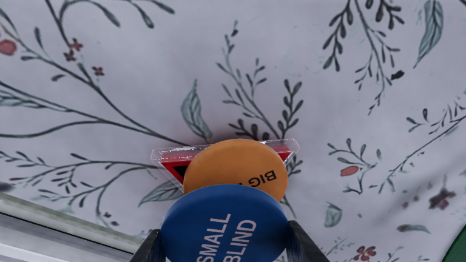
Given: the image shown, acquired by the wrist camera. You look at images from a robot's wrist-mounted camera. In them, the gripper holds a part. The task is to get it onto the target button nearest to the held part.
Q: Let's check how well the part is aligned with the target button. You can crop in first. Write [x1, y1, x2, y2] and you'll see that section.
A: [70, 32, 300, 262]
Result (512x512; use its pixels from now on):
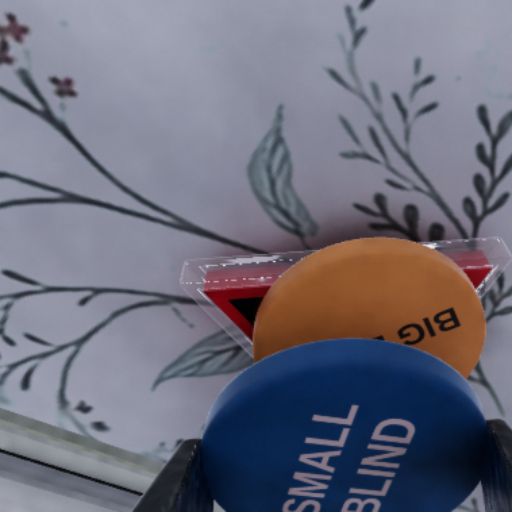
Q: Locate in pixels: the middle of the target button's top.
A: [372, 349]
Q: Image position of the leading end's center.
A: [346, 438]
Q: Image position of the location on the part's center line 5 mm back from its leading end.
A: [347, 463]
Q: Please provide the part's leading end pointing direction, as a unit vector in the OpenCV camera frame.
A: [-0.06, -0.53, 0.84]
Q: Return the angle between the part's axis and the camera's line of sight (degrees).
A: 52
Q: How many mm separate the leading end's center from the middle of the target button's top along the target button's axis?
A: 21 mm
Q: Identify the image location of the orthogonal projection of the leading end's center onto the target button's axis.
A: [388, 433]
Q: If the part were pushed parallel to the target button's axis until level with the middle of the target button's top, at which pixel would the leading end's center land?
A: [335, 353]
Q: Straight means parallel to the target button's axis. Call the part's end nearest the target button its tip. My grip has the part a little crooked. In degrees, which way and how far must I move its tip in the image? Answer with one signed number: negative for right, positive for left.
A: 4°
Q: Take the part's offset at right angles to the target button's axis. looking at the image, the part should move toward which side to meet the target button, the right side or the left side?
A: the right side
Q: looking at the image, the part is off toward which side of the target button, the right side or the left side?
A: the left side
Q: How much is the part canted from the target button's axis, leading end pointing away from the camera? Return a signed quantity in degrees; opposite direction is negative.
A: 0
